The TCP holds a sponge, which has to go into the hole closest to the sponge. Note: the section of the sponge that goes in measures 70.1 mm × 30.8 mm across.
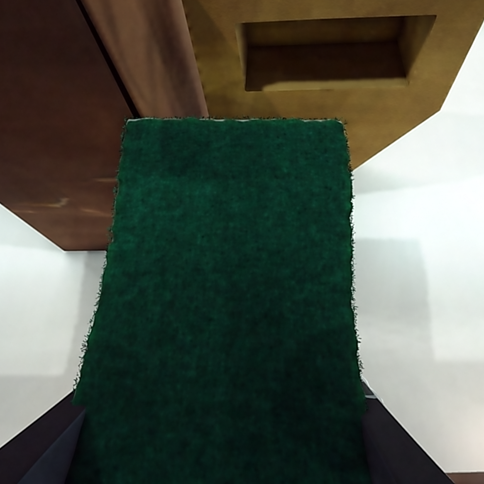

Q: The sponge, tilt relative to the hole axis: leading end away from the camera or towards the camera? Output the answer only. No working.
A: Towards

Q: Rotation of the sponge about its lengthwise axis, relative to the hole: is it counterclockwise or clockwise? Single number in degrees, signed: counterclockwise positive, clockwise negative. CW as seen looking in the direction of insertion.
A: -2.5

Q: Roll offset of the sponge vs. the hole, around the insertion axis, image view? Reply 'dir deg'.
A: cw 2.5

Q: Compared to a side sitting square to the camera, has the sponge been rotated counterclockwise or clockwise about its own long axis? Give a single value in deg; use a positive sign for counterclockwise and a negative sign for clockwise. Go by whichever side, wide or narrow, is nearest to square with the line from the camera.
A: 5.7

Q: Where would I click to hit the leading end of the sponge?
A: (237, 141)

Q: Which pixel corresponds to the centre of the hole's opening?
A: (329, 57)

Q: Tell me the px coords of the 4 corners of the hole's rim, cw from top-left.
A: (234, 22), (437, 14), (410, 86), (242, 91)

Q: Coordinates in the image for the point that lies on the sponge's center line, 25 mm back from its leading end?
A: (233, 206)

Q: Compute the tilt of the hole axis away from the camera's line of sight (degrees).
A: 38.1

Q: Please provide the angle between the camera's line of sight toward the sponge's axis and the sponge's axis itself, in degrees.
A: 54.2

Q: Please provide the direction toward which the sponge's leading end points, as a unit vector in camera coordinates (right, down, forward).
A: [0.02, -0.91, 0.41]

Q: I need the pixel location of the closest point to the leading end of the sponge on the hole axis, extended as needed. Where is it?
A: (337, 137)

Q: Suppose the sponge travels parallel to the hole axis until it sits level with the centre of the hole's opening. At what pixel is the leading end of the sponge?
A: (242, 62)
